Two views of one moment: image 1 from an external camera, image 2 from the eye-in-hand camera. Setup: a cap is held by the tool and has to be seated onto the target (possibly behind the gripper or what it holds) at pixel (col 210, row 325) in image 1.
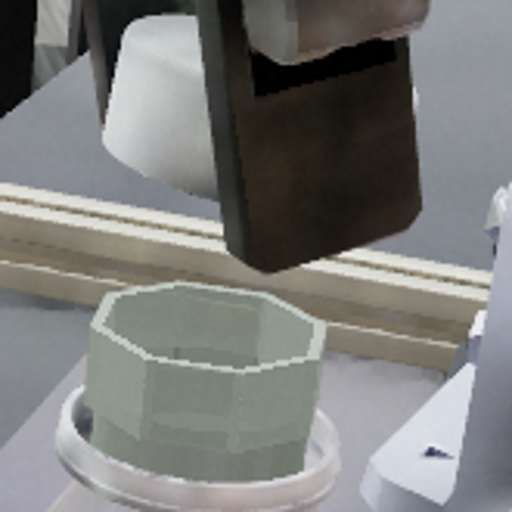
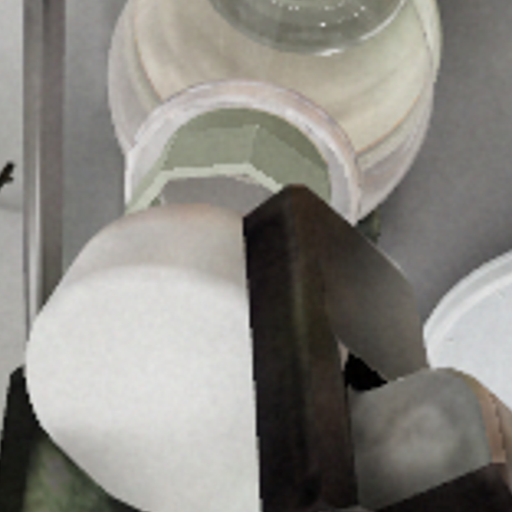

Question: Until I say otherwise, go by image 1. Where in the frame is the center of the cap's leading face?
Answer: (249, 171)

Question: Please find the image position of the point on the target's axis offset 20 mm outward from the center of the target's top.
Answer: (227, 165)

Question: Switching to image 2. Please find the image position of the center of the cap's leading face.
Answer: (207, 337)

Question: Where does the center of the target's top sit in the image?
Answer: (224, 254)

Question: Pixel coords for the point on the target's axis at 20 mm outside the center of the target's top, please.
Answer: (197, 354)

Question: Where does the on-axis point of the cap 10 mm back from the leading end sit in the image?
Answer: (182, 390)

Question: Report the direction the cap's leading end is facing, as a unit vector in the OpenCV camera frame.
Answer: [0.34, -0.50, 0.80]

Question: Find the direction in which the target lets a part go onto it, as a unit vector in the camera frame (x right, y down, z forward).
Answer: [0.24, -0.59, 0.77]

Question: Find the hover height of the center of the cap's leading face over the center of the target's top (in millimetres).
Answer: 20.3 mm

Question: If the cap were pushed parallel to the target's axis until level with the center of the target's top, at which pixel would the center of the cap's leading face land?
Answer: (234, 236)

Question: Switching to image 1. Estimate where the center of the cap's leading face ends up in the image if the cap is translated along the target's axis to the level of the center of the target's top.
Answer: (231, 333)

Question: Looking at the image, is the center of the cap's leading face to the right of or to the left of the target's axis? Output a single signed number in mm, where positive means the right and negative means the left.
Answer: +2.6

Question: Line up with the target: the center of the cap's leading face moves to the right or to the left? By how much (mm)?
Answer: Left, 2.6 mm

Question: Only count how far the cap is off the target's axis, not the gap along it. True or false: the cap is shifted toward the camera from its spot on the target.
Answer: True

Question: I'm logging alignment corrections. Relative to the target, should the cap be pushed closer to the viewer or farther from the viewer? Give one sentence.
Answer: It should be pushed farther from the viewer.

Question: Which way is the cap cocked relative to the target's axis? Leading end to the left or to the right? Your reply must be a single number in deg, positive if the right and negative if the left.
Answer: -6

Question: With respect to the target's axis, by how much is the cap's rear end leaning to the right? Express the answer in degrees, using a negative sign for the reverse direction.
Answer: +6

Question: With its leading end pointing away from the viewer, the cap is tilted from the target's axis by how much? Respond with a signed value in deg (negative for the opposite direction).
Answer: -4

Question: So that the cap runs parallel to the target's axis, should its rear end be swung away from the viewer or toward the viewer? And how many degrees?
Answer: Toward, 4°

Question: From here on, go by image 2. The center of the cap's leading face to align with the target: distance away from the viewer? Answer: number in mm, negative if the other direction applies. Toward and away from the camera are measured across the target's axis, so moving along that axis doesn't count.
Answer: +3.2
